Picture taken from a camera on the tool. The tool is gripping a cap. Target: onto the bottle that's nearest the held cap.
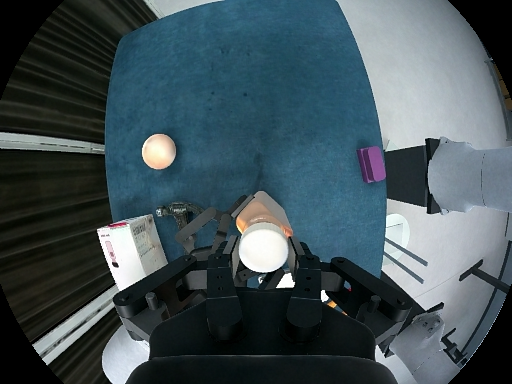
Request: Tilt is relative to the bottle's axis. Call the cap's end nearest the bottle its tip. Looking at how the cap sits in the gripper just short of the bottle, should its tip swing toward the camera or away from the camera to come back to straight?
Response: Its tip should swing 8° away from the camera.
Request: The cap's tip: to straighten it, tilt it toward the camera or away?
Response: Away, by 8°.
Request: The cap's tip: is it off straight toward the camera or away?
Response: Toward, by 8°.
